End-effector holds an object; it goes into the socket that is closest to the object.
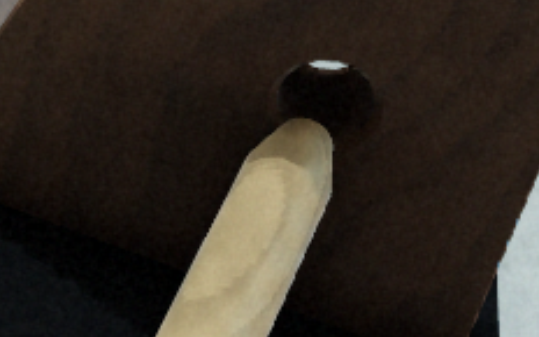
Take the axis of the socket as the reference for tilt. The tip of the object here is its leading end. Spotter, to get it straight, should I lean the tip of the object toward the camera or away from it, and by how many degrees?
Toward the camera, 3°
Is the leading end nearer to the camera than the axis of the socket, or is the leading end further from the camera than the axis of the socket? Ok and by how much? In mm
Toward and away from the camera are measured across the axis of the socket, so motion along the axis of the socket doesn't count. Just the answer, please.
Further, 2.6 mm
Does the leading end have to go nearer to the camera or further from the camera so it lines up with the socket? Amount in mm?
Nearer, 2.6 mm
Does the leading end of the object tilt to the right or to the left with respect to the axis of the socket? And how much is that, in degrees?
Right, 13 degrees
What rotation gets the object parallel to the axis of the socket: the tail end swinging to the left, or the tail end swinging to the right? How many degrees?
Right, 13 degrees
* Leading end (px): (305, 141)
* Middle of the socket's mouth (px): (326, 105)
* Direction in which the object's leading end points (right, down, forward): [0.27, -0.52, 0.81]
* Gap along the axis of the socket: 2.0 mm
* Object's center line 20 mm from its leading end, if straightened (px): (295, 295)
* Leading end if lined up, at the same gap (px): (325, 119)
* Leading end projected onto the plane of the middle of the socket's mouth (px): (306, 127)
